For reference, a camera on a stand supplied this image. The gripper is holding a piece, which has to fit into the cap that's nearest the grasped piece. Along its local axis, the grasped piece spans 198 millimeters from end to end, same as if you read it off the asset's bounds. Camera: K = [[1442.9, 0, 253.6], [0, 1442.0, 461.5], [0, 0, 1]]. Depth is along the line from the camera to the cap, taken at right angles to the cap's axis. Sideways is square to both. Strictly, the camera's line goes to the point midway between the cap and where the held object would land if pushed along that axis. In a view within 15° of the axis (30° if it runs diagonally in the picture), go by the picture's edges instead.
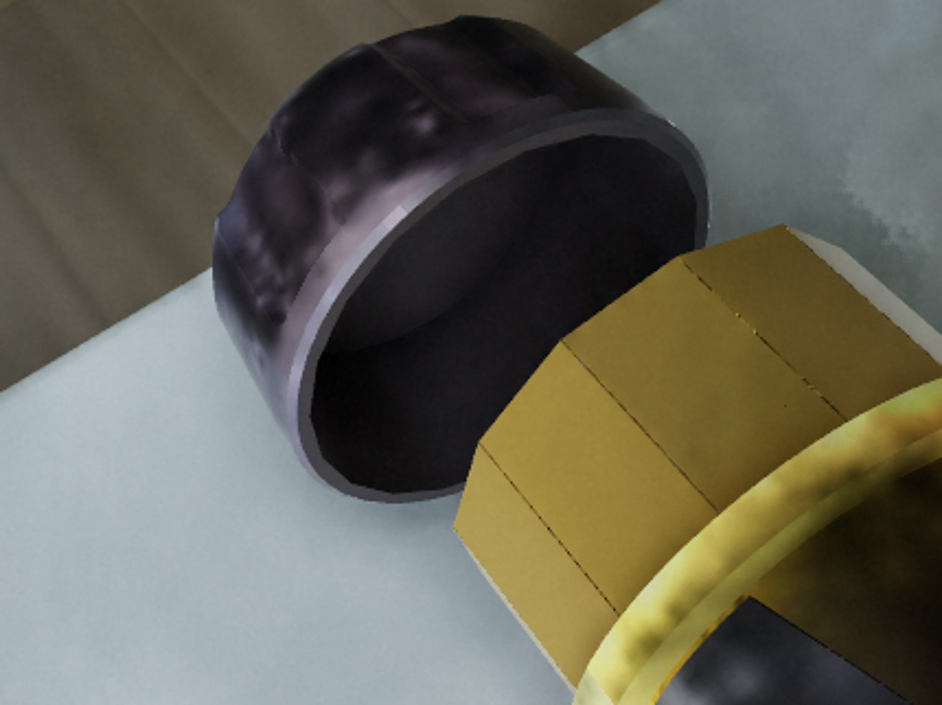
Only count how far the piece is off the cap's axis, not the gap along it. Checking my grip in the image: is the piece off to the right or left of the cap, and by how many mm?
Right, 4.7 mm

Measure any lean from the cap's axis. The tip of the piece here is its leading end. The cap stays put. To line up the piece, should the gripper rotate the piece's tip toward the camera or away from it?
Rotate the tip 2° away from the camera.

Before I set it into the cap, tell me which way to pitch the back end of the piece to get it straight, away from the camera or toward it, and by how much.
Toward the camera by 2°

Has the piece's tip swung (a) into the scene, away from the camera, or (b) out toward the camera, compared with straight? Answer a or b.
b
